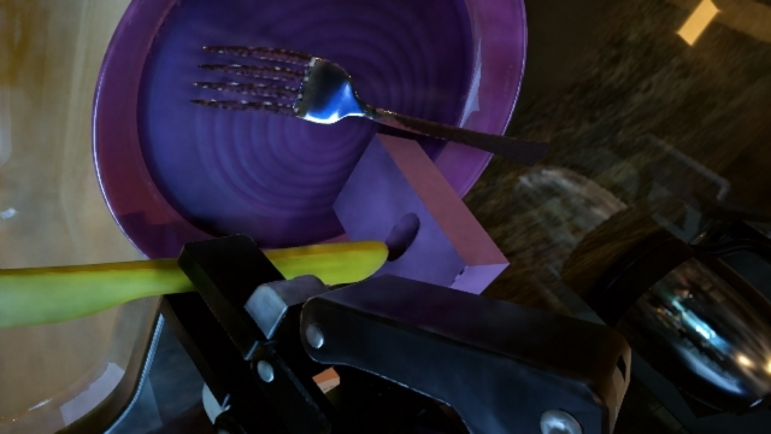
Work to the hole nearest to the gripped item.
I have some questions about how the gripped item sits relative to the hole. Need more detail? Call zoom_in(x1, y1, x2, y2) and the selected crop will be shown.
zoom_in(200, 170, 410, 380)
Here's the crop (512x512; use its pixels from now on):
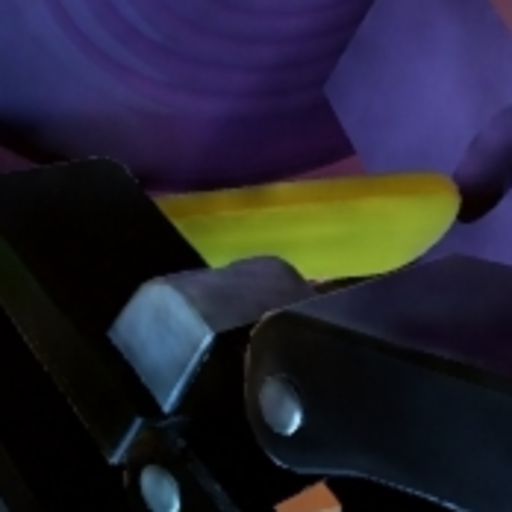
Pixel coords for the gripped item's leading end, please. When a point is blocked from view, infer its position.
(444, 220)
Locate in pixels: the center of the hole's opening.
(490, 164)
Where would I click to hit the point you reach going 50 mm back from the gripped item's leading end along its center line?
(196, 237)
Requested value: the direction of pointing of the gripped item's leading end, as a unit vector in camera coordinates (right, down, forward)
[0.68, 0.02, 0.73]
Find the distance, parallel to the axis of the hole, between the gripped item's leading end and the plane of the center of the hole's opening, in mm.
9.7 mm
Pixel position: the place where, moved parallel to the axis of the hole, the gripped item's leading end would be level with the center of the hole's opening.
(485, 218)
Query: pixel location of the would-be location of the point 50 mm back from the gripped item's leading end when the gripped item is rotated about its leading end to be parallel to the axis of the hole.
(178, 233)
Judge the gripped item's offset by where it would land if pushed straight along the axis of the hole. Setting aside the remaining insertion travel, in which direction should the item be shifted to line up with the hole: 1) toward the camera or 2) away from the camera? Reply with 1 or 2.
1
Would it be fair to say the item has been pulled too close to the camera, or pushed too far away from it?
pushed
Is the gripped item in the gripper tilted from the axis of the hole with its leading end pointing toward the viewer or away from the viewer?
away
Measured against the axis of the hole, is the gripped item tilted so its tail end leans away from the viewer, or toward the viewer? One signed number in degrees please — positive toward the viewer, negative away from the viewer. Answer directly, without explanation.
6
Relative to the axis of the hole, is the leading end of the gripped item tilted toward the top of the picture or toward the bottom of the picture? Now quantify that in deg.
up, 1°
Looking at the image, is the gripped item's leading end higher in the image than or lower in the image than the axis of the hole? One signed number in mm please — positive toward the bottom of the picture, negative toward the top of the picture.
9.6
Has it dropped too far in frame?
Yes
